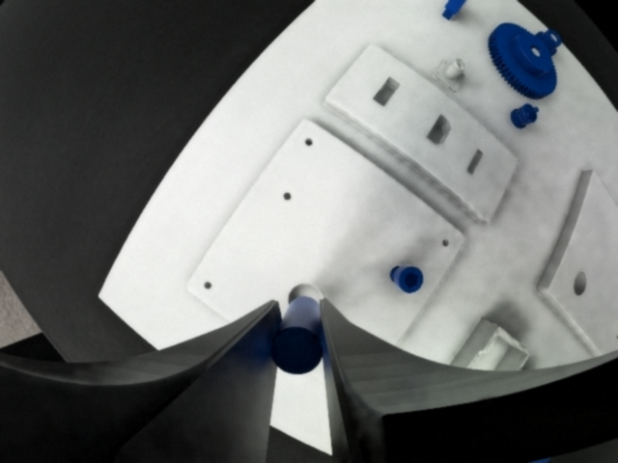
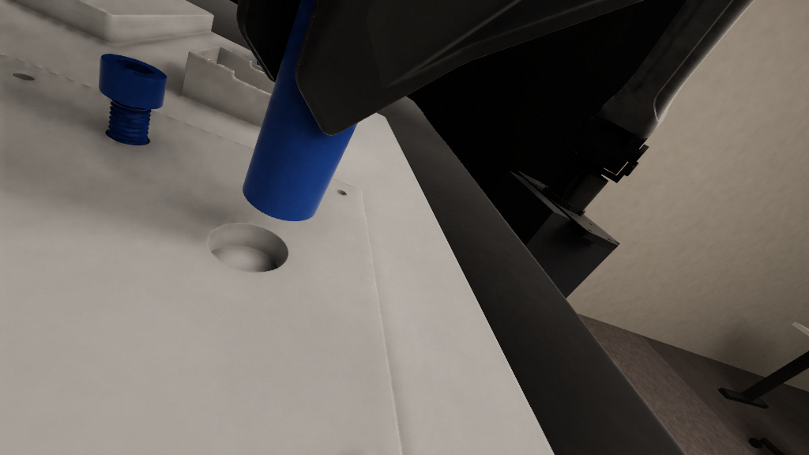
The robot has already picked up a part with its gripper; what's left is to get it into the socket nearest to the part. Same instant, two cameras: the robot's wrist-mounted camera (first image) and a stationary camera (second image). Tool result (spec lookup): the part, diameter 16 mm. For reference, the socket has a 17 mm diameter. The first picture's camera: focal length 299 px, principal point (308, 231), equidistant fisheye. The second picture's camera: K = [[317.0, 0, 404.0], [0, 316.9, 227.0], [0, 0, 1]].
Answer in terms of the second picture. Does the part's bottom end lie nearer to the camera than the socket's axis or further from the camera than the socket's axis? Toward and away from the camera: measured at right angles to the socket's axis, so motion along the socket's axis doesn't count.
further
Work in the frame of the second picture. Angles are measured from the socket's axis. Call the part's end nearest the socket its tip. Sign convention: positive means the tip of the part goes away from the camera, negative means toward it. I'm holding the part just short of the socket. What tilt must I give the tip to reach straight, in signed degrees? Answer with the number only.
-3
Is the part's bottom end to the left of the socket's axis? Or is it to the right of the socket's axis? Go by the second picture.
right
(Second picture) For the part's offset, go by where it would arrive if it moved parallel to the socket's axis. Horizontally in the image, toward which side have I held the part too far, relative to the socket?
The right.
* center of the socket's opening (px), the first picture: (305, 300)
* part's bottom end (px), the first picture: (304, 313)
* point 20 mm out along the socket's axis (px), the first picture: (306, 310)
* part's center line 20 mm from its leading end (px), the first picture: (301, 325)
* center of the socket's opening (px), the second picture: (250, 245)
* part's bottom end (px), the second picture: (281, 199)
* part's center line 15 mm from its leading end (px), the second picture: (303, 140)
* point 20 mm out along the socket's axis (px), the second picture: (275, 173)
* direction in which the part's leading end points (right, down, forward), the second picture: [-0.49, 0.74, 0.46]
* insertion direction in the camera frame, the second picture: [-0.46, 0.78, 0.42]
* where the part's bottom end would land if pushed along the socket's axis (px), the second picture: (264, 246)
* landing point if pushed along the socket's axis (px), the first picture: (304, 305)
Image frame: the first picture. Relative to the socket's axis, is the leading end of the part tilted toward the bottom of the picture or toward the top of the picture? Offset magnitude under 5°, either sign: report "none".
none
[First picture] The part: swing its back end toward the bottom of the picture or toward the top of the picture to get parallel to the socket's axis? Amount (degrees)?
1° down
